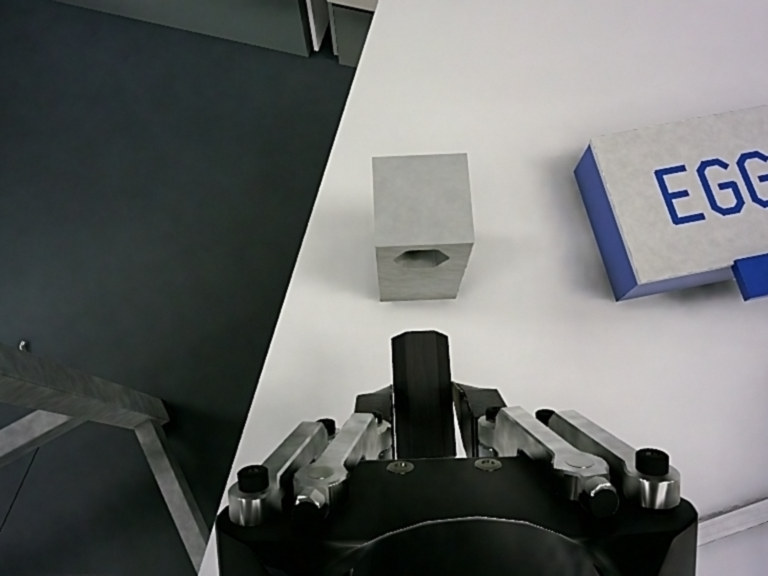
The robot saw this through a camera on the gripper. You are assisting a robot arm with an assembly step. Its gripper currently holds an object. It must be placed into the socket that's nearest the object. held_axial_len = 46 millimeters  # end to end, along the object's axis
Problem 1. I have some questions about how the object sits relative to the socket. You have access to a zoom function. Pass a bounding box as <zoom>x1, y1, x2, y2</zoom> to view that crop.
<zoom>270, 170, 590, 490</zoom>
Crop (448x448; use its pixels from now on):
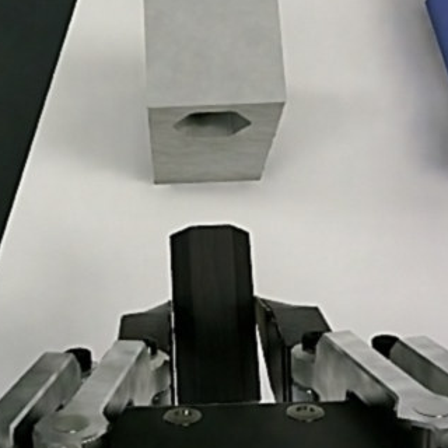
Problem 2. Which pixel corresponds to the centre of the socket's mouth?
(211, 124)
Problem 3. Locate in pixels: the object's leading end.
(209, 232)
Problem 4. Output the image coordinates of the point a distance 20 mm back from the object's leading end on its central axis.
(213, 304)
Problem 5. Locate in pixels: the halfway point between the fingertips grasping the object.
(213, 307)
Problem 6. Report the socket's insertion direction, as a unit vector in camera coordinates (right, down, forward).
[-0.04, -0.95, 0.30]
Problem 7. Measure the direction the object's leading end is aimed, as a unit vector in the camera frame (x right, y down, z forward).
[-0.04, -0.96, 0.29]
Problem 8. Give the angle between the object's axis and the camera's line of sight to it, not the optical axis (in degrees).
78
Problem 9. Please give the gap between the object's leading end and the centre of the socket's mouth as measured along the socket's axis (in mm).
34.9
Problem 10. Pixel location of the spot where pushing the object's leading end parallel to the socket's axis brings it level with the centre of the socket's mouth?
(202, 114)
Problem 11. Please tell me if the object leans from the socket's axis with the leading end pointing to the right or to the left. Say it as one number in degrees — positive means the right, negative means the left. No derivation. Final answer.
0
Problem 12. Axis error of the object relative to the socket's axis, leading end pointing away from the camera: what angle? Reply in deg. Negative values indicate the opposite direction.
-1
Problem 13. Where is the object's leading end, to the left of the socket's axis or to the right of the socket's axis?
Left
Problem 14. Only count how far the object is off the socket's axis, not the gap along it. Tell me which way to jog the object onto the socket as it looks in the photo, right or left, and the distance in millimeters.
Right, 2.5 millimeters
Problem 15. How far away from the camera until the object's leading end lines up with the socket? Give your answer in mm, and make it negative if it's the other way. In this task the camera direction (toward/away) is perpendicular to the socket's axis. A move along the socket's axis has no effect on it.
9.1
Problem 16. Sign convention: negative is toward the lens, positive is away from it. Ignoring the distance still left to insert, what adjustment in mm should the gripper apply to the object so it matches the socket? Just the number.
9.1
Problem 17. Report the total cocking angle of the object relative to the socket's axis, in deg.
1
